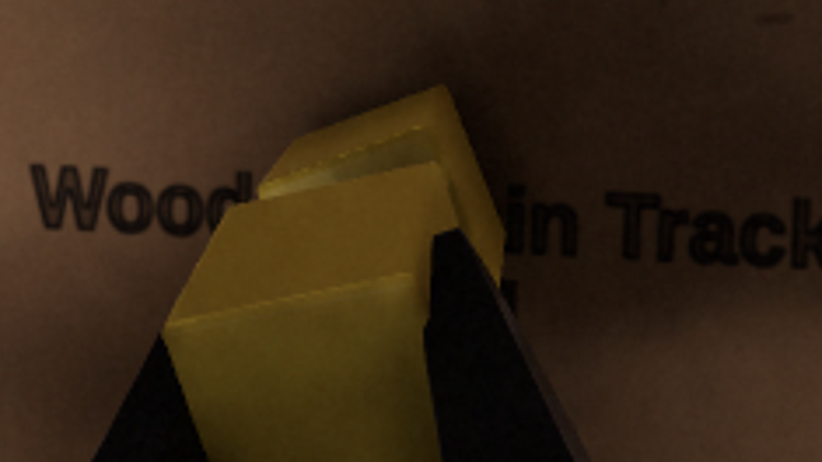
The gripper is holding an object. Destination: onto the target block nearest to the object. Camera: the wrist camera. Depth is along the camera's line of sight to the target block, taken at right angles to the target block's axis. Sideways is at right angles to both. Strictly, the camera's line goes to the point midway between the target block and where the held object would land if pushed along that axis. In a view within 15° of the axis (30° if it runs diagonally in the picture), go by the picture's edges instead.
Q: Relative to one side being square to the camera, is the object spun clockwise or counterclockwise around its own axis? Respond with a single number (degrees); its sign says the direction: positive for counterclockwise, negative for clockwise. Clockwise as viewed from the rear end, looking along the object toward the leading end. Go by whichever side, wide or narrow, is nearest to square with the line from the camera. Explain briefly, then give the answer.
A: Across its leading end, its midline runs from (259, 302) to (470, 259)
Square to the camera, that would run from (256, 248) to (470, 313)
So it's rolled about 31° counterclockwise
=> 31
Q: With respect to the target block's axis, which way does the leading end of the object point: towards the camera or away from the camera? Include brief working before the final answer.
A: If it were straight, the object would be seen about 23° from end-on
It's seen about 31° from end-on
Its rear end leans 31 - 23 = 8° away from the camera, so its leading end points towards the camera
=> Towards
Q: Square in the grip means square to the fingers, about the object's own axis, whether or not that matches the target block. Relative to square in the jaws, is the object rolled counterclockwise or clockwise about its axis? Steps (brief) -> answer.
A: Across its leading end, its midline runs from (259, 302) to (470, 259)
Square in the fingers, that would run from (263, 312) to (466, 248)
So it's rolled about 6° clockwise
=> Clockwise
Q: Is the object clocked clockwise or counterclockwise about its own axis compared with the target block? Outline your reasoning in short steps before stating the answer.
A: Across its leading end, its midline runs from (259, 302) to (470, 259)
Matched to the target block, that would run from (263, 313) to (466, 247)
So it's rolled about 7° clockwise
=> Clockwise
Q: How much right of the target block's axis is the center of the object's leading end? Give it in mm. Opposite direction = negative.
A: 0.3
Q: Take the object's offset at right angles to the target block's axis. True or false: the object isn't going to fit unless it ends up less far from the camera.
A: False
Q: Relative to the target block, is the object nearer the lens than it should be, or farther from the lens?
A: Nearer
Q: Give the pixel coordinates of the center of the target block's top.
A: (375, 244)
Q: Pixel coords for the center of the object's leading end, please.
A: (363, 281)
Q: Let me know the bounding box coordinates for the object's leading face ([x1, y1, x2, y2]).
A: [225, 157, 500, 396]
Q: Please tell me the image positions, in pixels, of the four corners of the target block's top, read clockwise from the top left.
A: (252, 187), (430, 122), (501, 302), (323, 363)
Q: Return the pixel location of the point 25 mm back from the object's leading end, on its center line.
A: (323, 419)
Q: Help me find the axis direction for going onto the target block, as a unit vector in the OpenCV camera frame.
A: [0.10, -0.08, 0.99]
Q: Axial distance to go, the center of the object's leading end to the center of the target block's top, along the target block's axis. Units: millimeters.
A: 22.7 mm
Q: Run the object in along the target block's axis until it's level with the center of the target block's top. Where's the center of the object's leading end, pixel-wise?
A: (389, 216)
